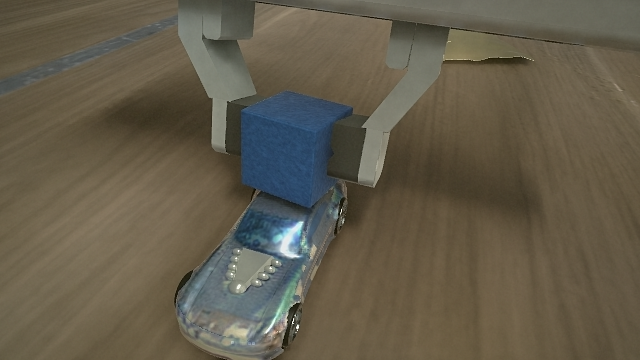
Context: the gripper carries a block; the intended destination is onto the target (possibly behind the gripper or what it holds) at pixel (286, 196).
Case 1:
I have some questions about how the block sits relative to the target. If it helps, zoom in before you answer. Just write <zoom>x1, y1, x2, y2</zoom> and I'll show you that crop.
<zoom>230, 90, 390, 250</zoom>
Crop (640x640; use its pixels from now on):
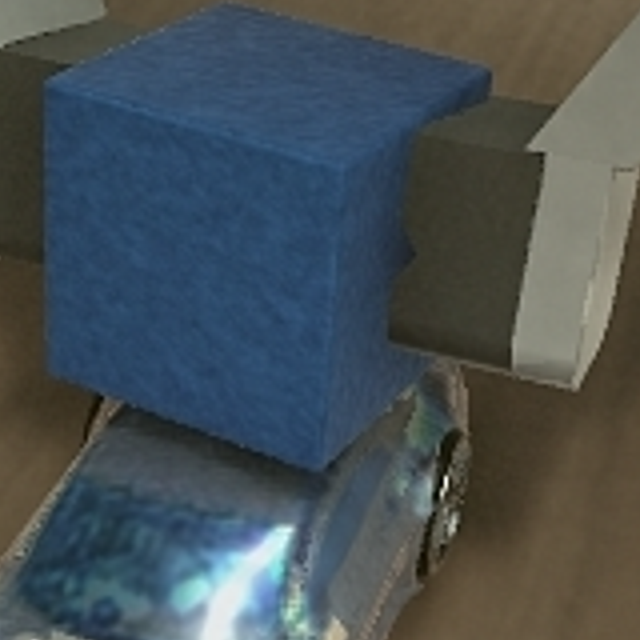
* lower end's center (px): (259, 359)
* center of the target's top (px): (225, 424)
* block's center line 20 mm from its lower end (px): (273, 132)
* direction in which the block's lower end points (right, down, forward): [-0.08, 0.87, 0.49]
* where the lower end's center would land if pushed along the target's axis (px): (259, 379)

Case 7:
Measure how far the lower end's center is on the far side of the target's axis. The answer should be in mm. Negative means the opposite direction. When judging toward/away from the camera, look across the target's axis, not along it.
6

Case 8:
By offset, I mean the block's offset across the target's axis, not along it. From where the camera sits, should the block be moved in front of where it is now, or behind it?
in front

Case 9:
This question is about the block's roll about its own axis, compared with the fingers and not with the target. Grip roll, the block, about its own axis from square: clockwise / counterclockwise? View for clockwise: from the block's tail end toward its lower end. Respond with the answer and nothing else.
clockwise

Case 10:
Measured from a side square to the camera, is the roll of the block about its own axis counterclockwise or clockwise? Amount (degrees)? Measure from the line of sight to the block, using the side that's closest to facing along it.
clockwise, 29 deg

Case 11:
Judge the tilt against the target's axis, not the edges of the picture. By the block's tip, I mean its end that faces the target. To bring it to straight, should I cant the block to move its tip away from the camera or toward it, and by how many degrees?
Tip away from the camera, 5°

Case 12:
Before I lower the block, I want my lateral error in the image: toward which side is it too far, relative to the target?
The right.
